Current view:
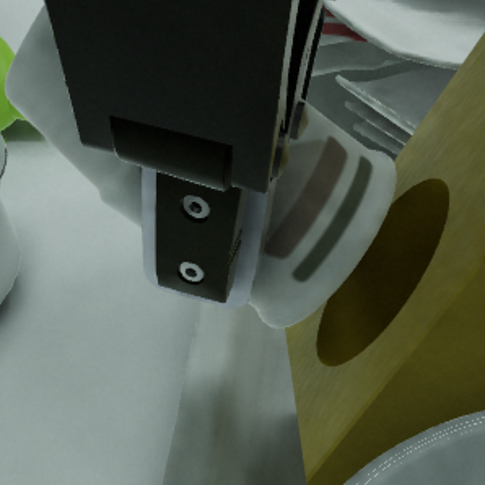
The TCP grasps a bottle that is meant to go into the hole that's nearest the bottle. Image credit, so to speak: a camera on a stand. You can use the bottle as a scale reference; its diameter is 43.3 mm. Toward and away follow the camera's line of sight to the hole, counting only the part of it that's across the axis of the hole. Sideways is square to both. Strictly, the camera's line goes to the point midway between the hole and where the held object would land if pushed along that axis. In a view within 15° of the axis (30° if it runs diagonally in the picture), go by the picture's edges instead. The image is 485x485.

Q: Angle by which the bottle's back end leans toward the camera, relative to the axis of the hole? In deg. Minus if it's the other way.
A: 3
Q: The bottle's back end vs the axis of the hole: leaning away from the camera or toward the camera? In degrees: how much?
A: toward, 3 degrees
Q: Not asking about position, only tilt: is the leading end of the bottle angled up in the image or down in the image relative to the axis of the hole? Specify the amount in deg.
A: down, 4 degrees
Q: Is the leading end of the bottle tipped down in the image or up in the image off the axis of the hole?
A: down
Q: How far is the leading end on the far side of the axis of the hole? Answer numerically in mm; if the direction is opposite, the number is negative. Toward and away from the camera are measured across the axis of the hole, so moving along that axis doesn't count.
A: 5.7
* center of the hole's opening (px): (377, 272)
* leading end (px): (328, 244)
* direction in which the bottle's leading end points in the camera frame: [0.79, 0.48, 0.37]
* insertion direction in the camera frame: [0.84, 0.45, 0.31]
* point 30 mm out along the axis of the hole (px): (258, 197)
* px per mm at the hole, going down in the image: 4.8
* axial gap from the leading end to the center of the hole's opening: 10.9 mm
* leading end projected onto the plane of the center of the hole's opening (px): (368, 269)
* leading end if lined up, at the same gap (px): (335, 246)
